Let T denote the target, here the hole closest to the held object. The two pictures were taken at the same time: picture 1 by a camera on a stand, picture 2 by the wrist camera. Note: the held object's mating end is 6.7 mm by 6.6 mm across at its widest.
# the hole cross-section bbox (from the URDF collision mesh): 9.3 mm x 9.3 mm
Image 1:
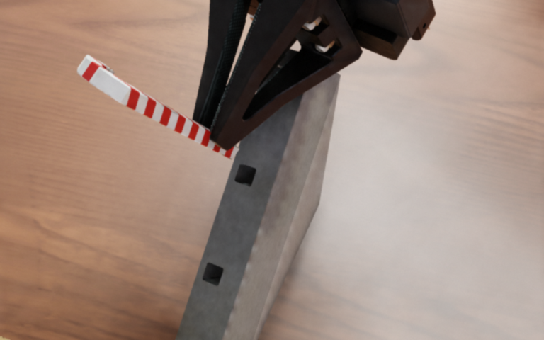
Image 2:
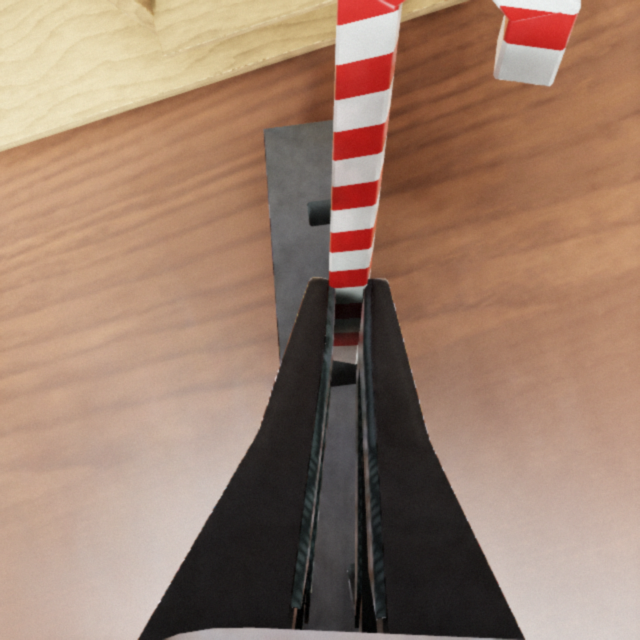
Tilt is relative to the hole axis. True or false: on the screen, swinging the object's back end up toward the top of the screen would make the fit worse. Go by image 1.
True
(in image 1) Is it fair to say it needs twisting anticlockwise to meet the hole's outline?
Yes
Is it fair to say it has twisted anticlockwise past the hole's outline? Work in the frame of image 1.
No
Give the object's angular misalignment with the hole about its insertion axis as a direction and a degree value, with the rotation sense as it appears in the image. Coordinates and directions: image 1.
clockwise 16 deg
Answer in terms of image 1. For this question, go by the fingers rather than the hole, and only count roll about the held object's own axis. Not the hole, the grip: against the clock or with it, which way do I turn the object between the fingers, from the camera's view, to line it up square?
against
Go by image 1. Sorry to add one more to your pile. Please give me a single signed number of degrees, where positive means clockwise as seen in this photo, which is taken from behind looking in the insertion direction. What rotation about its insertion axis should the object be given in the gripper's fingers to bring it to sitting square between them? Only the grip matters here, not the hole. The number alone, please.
-8
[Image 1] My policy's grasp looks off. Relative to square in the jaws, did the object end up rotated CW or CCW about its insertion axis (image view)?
CW
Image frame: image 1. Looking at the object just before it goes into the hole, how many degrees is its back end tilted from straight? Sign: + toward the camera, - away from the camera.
-4°
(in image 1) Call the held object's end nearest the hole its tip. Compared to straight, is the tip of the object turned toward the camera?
Yes
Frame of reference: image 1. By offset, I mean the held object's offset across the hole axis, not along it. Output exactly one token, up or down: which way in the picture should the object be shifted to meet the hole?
down
